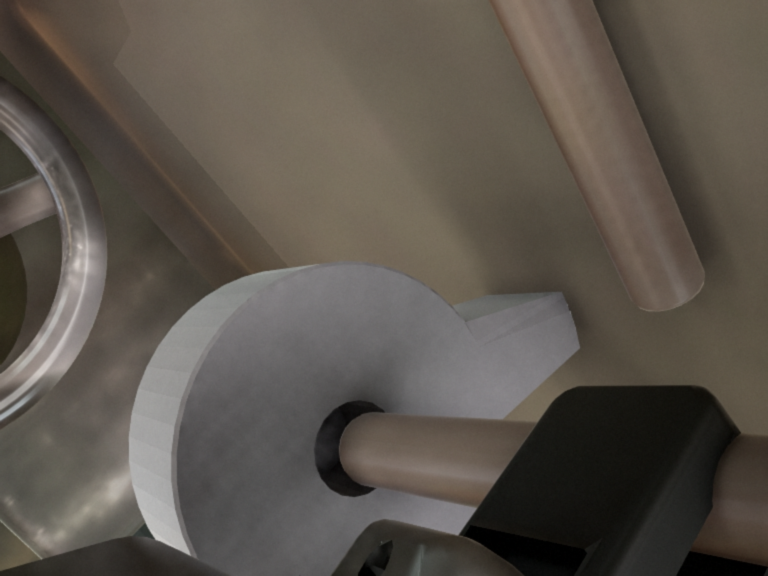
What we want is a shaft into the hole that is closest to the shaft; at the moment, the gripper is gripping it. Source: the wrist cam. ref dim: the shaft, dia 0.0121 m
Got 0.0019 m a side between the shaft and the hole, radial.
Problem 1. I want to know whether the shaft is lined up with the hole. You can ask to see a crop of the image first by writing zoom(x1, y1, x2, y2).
zoom(260, 330, 500, 570)
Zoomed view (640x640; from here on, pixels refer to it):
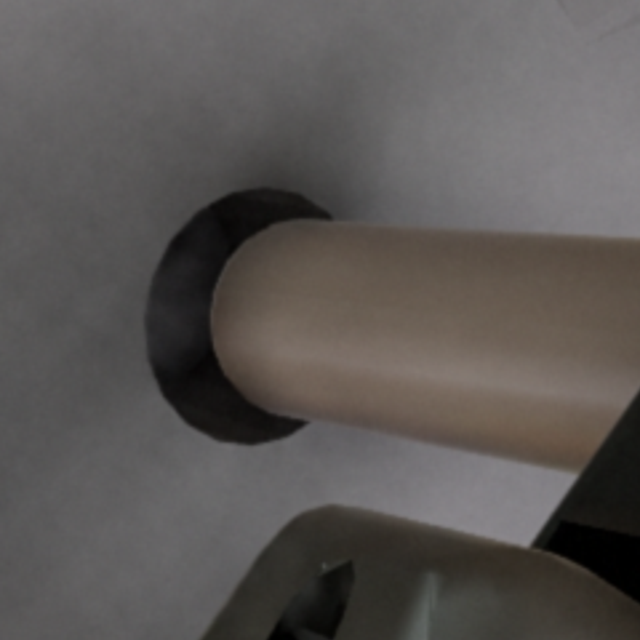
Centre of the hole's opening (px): (258, 315)
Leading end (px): (288, 316)
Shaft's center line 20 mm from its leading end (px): (474, 339)
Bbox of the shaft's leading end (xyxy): [204, 219, 368, 413]
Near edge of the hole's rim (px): (148, 288)
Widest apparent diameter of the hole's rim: 258 px
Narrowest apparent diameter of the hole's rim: 217 px
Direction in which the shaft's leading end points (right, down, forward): [-0.53, 0.10, 0.84]

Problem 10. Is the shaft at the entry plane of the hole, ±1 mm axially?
Yes
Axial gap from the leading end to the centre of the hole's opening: 0.3 mm
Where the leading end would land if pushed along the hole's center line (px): (285, 315)
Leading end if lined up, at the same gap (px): (261, 316)

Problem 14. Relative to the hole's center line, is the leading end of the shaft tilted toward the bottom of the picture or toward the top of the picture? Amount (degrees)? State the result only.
3° down

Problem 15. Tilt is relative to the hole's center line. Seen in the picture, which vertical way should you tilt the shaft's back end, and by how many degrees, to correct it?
Down, 3°

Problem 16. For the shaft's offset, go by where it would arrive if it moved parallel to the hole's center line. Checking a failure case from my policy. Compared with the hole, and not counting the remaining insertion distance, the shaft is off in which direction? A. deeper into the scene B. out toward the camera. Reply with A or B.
A

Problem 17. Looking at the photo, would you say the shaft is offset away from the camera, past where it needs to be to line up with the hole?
Yes
